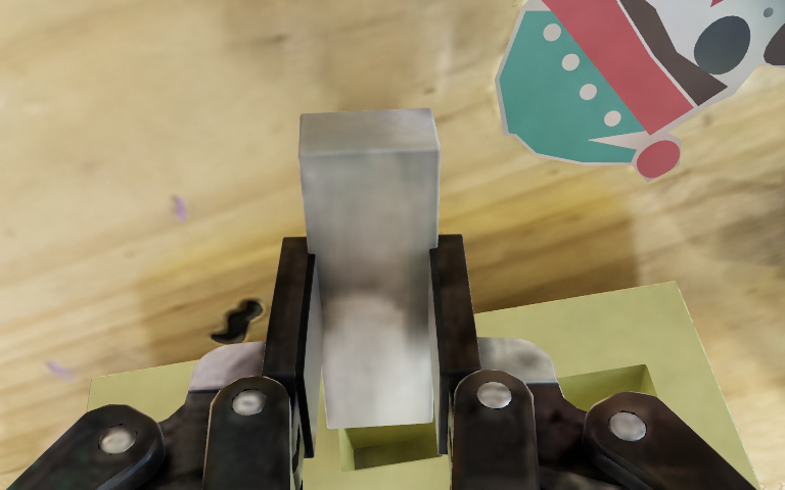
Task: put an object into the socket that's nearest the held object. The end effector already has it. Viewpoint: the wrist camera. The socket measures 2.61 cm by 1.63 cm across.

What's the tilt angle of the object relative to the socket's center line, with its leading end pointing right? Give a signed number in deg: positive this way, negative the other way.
-10
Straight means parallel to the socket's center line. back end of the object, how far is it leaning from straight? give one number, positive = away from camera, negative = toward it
+11°
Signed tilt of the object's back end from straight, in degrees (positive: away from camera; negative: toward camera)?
+11°
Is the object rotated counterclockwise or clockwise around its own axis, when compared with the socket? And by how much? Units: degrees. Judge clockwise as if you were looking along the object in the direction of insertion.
1 degree clockwise
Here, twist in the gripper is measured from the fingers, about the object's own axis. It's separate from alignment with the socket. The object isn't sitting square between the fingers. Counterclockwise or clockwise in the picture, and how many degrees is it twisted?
Counterclockwise, 3°
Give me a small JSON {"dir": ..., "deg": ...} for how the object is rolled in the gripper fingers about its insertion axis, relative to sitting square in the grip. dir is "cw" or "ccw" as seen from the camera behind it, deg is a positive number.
{"dir": "ccw", "deg": 3}
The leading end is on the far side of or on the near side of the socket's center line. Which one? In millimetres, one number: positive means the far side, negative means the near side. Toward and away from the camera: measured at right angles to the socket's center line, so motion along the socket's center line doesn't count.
-0.1
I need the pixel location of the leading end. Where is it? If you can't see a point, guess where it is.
(378, 402)
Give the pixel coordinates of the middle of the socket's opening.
(388, 434)
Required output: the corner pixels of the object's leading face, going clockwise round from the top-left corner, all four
(327, 381), (426, 375), (433, 423), (327, 430)
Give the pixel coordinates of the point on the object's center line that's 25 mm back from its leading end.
(375, 328)
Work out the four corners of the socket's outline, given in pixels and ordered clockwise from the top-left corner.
(337, 413), (434, 398), (443, 456), (341, 472)
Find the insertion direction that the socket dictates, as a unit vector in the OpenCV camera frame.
[0.14, 0.61, 0.78]
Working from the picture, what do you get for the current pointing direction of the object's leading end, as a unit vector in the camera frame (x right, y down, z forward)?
[0.01, 0.78, 0.63]
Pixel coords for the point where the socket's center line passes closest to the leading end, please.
(377, 402)
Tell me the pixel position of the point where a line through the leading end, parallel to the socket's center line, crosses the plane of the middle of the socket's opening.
(389, 434)
